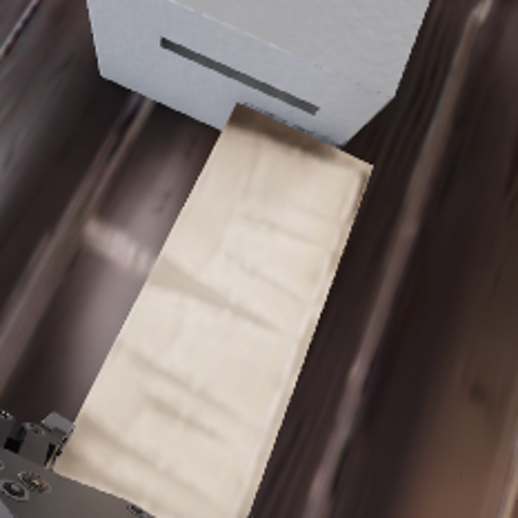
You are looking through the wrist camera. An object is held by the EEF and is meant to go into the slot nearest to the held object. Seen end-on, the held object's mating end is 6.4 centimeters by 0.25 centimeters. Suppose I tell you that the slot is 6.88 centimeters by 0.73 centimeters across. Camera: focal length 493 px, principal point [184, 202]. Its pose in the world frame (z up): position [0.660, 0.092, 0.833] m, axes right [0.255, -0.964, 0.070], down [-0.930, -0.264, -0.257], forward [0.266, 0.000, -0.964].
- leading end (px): [303, 134]
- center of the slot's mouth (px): [238, 76]
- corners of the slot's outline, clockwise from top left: [161, 36], [320, 107], [314, 115], [160, 46]
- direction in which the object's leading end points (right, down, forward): [0.42, -0.83, 0.36]
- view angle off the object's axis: 56°
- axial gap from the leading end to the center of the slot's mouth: 2.2 mm
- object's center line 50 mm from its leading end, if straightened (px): [260, 238]
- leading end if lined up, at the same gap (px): [236, 81]
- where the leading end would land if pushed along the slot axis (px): [305, 130]
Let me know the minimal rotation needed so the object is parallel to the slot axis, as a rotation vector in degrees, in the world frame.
[-1, -6, 1]
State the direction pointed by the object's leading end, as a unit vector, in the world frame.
[0.98, -0.19, -0.10]
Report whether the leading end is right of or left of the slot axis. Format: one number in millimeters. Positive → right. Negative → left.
34.5
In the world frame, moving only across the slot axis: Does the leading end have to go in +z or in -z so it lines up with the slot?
+z
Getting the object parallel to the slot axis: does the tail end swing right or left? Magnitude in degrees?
right, 1°
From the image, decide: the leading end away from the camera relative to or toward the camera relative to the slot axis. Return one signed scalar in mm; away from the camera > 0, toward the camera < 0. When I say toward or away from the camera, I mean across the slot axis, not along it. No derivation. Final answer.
19.2
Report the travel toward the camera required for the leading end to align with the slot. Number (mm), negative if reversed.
19.2
